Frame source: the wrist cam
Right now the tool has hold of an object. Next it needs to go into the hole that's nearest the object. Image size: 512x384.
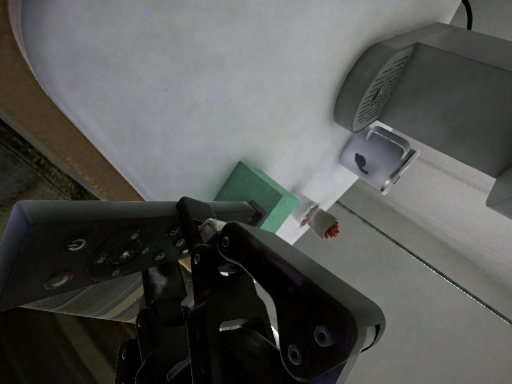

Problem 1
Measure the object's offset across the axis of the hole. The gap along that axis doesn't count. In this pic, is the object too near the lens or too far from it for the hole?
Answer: Too far
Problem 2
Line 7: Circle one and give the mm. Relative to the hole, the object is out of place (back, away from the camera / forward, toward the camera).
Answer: Back, away from the camera, 3.3 mm
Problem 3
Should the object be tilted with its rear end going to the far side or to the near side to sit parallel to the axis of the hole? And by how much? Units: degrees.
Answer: far side, 1 degree
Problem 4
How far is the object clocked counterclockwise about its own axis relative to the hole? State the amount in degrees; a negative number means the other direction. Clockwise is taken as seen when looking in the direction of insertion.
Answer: +1
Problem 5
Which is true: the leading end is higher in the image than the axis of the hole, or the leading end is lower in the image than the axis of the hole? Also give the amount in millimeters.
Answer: higher, 4.2 mm
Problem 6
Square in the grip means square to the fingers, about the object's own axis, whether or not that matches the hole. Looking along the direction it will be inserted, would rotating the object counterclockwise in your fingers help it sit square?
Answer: No
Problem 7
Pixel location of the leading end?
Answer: [239, 221]
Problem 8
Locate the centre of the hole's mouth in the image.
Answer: [243, 226]
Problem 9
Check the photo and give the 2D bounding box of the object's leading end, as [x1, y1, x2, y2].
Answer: [225, 201, 255, 242]
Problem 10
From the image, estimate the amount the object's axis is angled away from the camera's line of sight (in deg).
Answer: 32 degrees
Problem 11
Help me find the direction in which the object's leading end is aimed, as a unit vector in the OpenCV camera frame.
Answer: [0.46, 0.04, 0.89]
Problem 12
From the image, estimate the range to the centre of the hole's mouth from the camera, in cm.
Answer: 21.4 cm
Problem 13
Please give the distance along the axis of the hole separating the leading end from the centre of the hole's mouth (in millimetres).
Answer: 2.0 mm
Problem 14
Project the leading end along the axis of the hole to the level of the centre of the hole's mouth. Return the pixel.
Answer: [240, 221]
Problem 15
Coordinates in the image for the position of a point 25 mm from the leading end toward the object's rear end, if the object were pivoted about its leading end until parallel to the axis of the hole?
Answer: [223, 221]
